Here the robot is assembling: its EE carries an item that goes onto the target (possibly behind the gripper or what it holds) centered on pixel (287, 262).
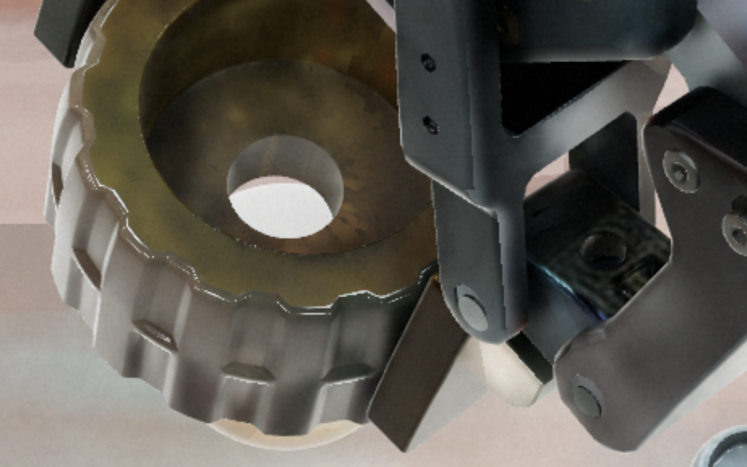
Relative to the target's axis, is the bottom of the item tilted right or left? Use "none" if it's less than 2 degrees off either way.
left
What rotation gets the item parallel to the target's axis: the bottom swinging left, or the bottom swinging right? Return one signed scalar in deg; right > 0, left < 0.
5
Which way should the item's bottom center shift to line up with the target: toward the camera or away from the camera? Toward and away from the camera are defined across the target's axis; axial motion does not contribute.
toward
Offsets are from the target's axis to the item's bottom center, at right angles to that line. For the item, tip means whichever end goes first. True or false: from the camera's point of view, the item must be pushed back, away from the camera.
False
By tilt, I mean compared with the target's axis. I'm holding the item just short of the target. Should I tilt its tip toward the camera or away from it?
Away from the camera.
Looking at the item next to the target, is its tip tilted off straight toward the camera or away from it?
Its tip is tilted off toward the camera.
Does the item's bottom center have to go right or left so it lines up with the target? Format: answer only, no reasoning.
right
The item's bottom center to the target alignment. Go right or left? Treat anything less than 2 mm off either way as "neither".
neither
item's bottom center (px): (276, 229)
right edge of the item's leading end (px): (505, 243)
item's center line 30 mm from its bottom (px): (299, 117)
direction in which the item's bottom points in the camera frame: [-0.13, 0.46, 0.88]
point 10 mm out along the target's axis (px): (288, 230)
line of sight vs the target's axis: 25 degrees
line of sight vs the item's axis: 29 degrees
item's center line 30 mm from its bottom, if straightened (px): (278, 127)
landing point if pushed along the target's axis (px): (276, 247)
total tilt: 6 degrees
